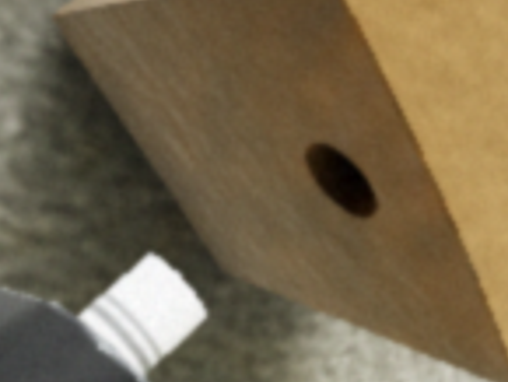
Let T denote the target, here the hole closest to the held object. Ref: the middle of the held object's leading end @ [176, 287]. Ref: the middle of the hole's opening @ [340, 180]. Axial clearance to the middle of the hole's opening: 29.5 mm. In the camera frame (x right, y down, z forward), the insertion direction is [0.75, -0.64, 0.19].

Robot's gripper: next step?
Move the held object 0.47 cm toward the bottom of the picture and 0.55 cm to the far side. Then push it straight in.

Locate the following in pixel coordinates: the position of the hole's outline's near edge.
[357, 166]

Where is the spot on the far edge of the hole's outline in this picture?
[325, 194]

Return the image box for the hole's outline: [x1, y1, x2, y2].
[304, 142, 377, 218]

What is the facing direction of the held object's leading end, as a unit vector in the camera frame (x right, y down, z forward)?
[0.75, -0.63, 0.19]

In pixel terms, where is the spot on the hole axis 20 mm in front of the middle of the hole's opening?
[244, 273]

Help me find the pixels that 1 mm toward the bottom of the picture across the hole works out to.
7.0

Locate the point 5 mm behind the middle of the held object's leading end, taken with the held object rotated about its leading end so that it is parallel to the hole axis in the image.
[147, 313]
